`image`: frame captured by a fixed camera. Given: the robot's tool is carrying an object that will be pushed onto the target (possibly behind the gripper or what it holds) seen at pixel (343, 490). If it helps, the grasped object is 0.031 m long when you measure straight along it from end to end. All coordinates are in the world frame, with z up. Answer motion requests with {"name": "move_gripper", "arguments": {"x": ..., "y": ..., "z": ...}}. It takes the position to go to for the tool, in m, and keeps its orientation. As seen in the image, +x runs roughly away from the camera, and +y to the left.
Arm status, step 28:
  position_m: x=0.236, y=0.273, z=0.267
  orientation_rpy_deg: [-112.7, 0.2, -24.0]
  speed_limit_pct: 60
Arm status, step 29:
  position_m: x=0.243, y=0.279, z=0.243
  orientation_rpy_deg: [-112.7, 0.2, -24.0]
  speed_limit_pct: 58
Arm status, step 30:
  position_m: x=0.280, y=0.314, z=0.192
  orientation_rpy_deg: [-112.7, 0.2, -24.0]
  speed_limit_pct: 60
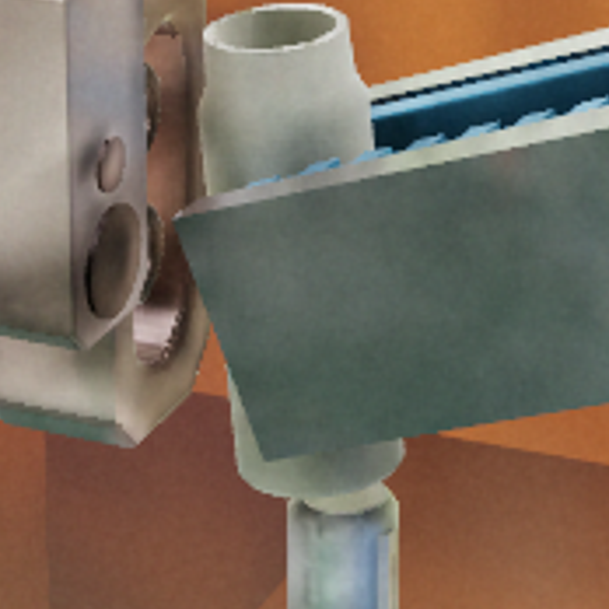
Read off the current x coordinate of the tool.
0.280

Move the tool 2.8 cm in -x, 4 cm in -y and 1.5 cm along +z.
{"name": "move_gripper", "arguments": {"x": 0.252, "y": 0.274, "z": 0.207}}
